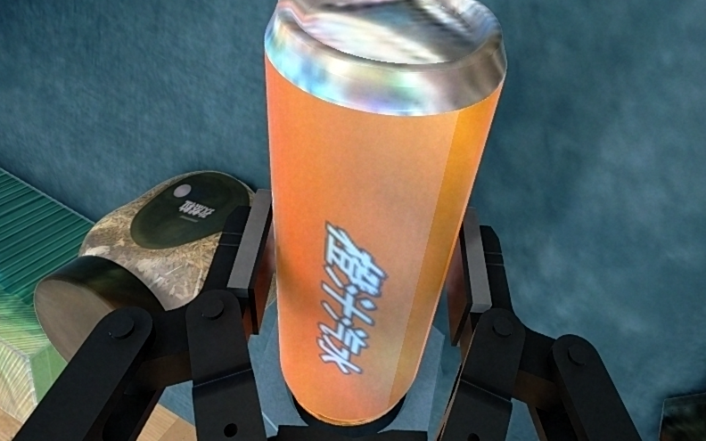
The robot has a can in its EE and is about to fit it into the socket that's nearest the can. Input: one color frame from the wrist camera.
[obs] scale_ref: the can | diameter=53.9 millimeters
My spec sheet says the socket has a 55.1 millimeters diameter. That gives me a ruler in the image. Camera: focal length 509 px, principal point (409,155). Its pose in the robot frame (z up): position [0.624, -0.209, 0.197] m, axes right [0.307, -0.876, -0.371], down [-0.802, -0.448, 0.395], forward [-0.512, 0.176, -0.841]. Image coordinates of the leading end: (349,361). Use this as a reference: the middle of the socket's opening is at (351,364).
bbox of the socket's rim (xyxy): [284, 299, 416, 439]
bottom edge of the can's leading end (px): (346,426)
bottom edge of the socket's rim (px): (347,440)
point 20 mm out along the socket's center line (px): (352,355)
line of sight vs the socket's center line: 9 deg
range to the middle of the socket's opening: 23.2 cm
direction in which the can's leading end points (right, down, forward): [-0.14, 0.76, 0.64]
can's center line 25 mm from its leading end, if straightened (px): (350,348)
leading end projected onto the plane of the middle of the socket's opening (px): (349,365)
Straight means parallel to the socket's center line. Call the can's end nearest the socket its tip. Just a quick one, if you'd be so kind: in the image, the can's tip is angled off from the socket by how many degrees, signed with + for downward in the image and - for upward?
+18°
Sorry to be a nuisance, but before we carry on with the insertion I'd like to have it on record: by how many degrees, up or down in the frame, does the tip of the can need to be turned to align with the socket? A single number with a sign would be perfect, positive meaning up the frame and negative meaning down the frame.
+18°
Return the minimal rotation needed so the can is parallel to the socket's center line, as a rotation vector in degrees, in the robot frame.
[3, -17, -6]
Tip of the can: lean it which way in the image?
Right
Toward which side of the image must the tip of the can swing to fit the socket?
Right
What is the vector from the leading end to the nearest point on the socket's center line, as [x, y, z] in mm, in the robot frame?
[0.3, -0.6, -0.6]
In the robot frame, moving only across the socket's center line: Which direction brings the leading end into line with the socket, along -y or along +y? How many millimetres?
1 mm -y
